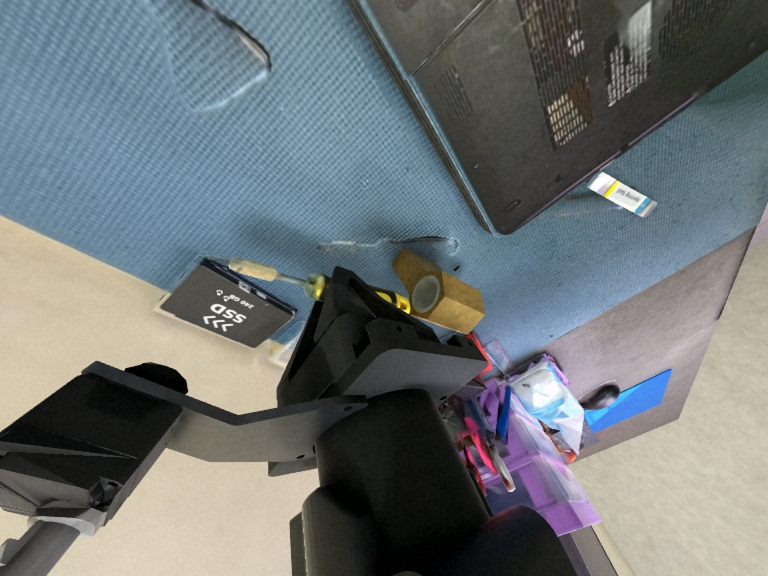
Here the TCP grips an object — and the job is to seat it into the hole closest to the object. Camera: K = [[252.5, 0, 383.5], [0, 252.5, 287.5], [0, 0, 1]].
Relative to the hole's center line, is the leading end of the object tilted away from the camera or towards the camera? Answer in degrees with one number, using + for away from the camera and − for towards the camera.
6
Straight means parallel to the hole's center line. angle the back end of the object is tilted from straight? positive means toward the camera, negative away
+6°
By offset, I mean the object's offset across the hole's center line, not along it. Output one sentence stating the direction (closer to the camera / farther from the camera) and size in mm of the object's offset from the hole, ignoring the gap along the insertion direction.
The object is 13 mm farther from the camera.
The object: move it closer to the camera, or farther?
Closer
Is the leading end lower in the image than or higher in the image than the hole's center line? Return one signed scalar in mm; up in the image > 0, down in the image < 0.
-19
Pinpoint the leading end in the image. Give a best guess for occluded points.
(405, 309)
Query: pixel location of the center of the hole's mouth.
(425, 293)
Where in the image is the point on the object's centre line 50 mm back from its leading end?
(356, 297)
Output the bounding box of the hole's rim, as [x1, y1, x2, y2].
[414, 278, 437, 309]
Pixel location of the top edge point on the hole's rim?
(431, 278)
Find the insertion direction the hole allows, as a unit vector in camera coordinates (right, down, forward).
[0.81, 0.33, 0.49]
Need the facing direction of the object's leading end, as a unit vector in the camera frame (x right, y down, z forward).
[0.78, 0.23, 0.58]
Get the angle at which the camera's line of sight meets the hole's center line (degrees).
51 deg
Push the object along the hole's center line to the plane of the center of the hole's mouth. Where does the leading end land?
(408, 310)
